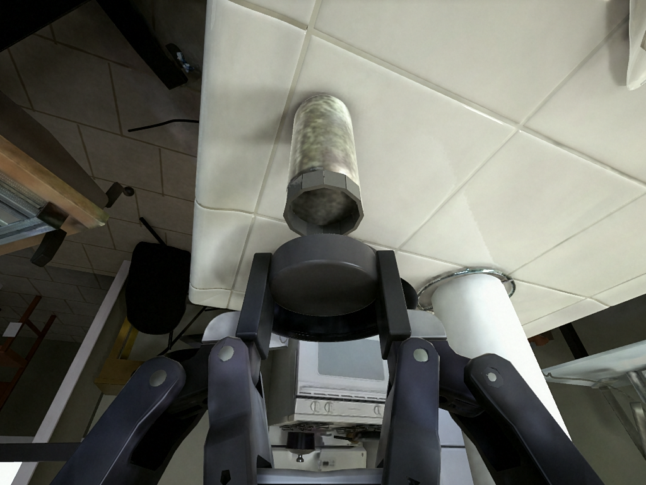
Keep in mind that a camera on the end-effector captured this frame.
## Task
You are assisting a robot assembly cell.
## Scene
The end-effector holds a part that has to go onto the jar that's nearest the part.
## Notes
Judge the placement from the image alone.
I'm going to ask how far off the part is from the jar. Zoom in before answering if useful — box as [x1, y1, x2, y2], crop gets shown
[240, 120, 430, 310]
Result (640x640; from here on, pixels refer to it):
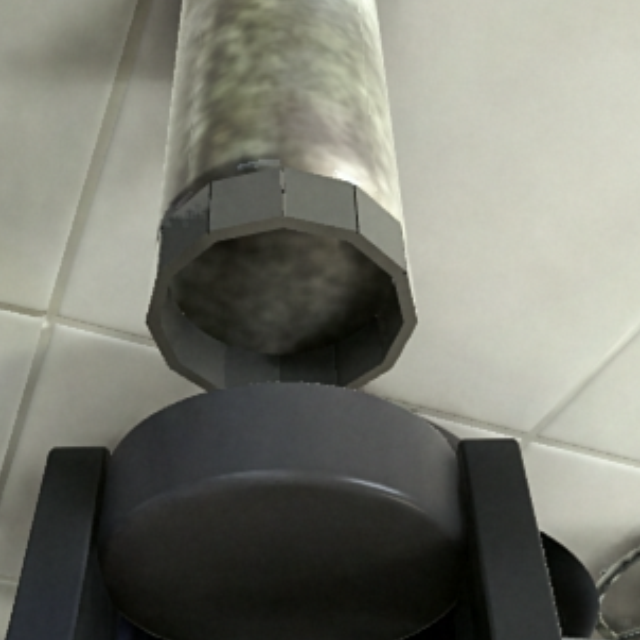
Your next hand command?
It's lined up and straight, so slide it straight on.
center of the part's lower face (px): (283, 493)
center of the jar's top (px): (281, 323)
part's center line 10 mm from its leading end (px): (283, 563)
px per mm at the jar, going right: 6.8
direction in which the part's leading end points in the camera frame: [0.00, -0.79, 0.61]
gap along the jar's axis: 29.4 mm
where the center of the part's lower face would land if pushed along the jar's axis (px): (282, 324)
